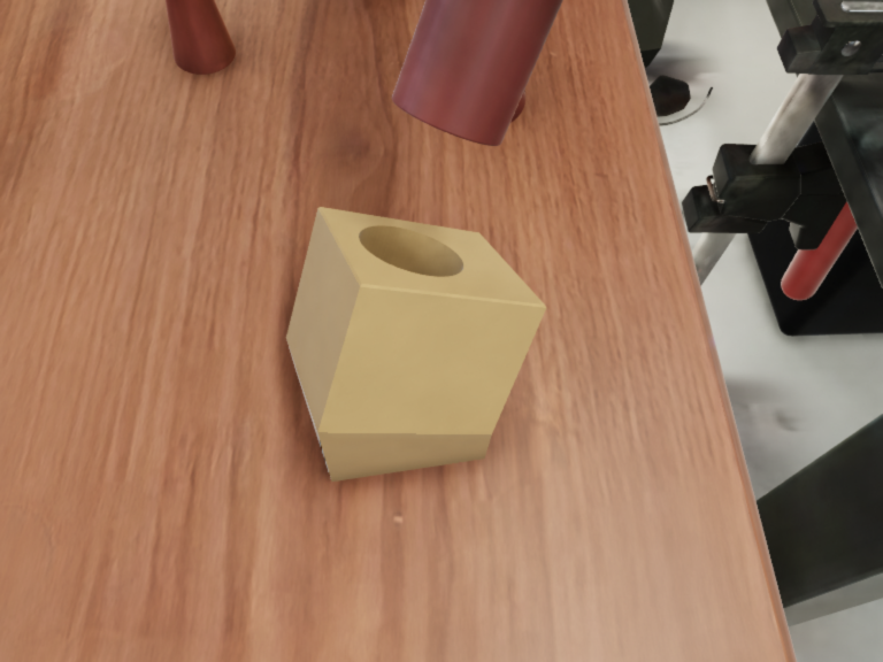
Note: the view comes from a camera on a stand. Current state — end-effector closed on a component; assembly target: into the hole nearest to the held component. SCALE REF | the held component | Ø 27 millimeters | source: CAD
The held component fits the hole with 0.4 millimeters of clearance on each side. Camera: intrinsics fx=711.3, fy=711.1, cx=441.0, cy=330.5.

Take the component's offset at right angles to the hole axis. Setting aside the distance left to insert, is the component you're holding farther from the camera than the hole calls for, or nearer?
Nearer

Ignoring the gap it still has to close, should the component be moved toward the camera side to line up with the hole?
No

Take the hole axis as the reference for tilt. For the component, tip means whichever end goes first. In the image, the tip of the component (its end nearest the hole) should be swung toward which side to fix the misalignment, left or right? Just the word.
right

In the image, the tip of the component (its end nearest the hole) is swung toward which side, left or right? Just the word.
left

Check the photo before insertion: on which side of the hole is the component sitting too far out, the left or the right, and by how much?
The left, 1.4 mm

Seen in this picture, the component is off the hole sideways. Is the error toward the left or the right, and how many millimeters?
Toward the left, 1.4 mm

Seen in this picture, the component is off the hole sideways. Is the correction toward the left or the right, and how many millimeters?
Toward the right, 1.4 mm
